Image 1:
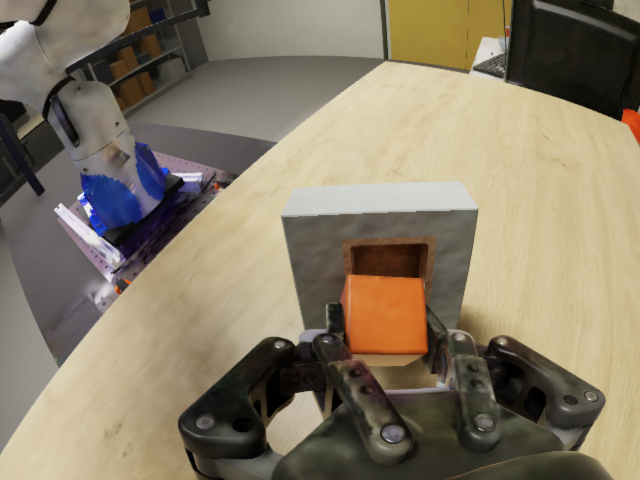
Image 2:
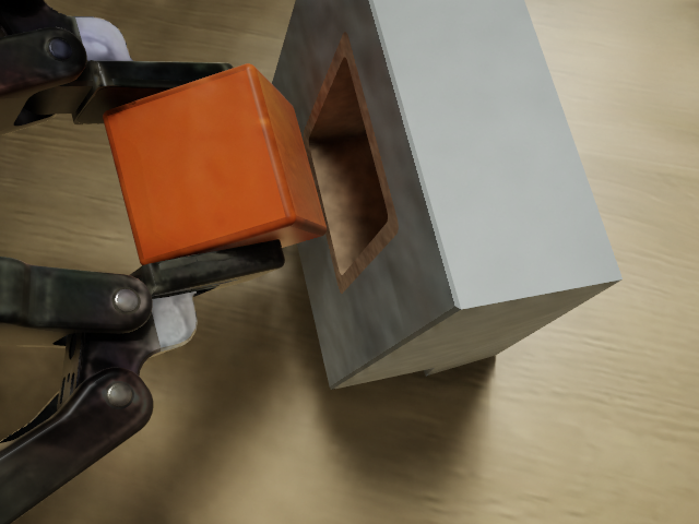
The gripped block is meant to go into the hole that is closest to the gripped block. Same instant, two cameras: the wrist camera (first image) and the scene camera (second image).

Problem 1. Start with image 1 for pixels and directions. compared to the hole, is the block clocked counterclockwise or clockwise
clockwise
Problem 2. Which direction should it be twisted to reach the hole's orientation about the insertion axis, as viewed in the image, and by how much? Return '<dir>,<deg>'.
counterclockwise,11
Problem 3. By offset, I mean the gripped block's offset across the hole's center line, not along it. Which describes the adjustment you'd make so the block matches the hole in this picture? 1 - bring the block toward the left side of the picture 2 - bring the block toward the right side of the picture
2
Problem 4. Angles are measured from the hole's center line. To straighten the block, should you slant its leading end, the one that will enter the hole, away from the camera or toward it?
away
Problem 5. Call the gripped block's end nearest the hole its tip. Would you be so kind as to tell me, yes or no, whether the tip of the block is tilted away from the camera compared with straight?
No
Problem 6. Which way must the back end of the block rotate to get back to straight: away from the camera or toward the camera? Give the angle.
Toward the camera, 28°
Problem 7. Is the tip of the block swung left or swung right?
It's swung right.
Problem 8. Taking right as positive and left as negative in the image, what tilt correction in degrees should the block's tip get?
-2°
